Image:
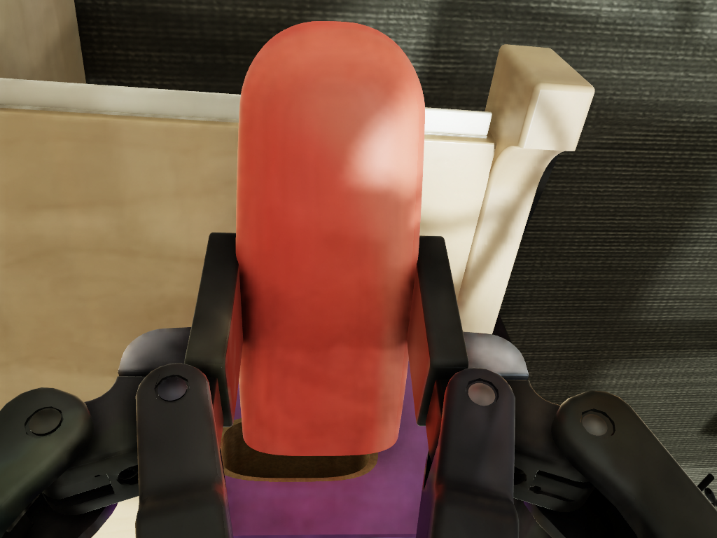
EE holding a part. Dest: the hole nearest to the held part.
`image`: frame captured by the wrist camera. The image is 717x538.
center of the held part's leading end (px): [321, 426]
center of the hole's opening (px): [295, 446]
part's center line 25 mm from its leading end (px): [323, 361]
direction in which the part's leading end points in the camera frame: [-0.06, 0.80, 0.60]
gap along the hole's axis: 16 mm
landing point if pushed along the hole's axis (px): [318, 462]
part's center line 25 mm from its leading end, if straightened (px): [325, 360]
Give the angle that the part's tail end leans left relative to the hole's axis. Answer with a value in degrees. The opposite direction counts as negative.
1
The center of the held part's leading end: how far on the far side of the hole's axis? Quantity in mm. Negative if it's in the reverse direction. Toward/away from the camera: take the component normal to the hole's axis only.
-5
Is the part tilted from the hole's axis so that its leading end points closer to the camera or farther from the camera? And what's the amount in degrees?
1 deg farther
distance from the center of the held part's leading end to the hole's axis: 9 mm
